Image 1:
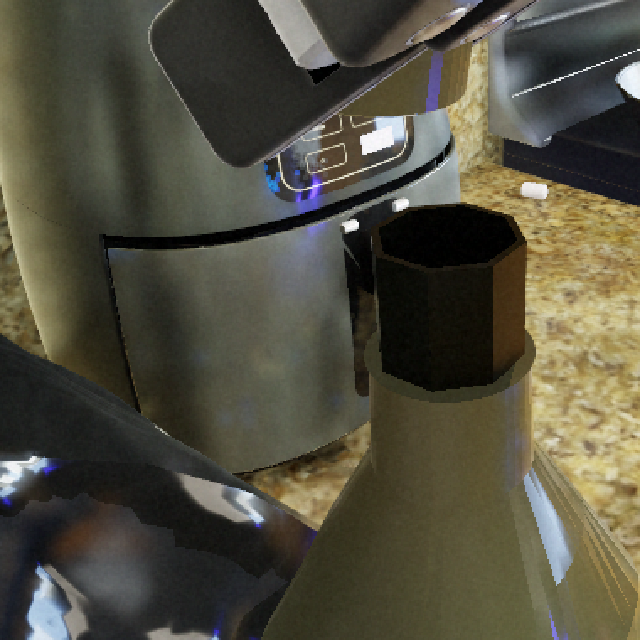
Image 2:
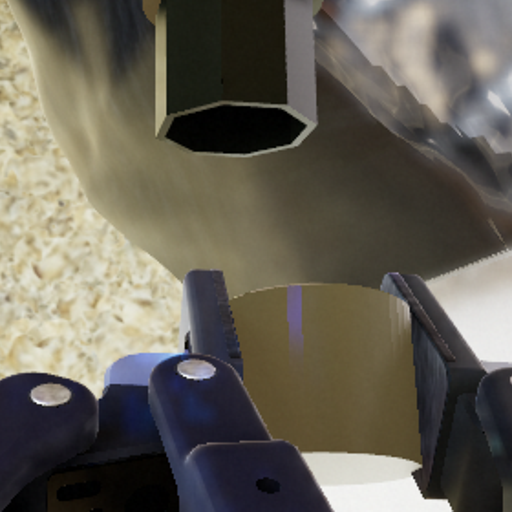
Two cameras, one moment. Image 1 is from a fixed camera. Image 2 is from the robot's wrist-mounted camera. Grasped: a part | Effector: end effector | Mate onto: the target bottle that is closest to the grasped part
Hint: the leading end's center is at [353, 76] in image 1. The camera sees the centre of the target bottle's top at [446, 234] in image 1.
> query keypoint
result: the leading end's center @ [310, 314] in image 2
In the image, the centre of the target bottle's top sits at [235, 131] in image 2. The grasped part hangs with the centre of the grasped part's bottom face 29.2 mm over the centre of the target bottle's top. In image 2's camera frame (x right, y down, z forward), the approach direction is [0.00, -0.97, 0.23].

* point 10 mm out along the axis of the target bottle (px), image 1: [445, 178]
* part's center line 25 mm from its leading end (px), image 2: [316, 467]
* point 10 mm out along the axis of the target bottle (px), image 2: [236, 189]
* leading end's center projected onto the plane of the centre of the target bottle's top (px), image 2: [304, 147]
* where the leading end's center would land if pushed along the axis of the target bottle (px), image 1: [367, 258]
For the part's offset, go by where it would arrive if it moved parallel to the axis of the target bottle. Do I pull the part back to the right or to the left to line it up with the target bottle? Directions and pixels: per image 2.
left
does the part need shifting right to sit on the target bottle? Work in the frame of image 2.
no
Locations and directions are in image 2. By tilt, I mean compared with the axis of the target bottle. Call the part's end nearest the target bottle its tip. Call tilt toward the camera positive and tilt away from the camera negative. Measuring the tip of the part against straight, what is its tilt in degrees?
-8.8°
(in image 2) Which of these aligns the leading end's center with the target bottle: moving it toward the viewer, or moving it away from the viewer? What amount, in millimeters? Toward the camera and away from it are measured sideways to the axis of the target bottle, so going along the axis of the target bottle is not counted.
toward, 9.3 mm
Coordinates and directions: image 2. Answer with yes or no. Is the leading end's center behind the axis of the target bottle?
yes
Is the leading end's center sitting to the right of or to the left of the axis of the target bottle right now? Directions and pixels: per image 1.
left
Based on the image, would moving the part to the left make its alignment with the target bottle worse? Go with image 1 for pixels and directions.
Yes
